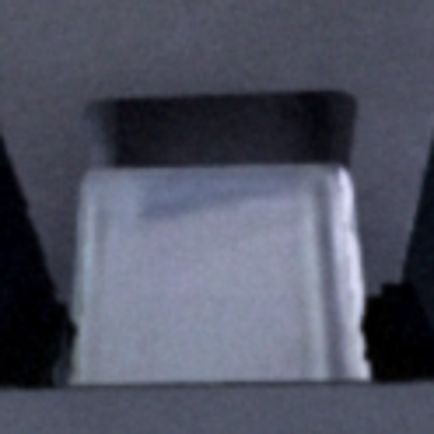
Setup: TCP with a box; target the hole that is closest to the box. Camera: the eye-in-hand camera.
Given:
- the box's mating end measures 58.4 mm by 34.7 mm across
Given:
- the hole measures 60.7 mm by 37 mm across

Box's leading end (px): (223, 250)
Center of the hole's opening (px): (221, 193)
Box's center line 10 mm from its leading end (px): (225, 318)
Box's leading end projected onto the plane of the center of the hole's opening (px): (220, 186)
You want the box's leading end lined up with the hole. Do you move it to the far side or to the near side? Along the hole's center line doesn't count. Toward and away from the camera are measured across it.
Far side
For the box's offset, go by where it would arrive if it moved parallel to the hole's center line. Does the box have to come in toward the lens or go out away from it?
out
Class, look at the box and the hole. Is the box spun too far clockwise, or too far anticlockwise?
anticlockwise
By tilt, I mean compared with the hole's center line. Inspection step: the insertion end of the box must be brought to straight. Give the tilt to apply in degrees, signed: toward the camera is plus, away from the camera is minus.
3.3°
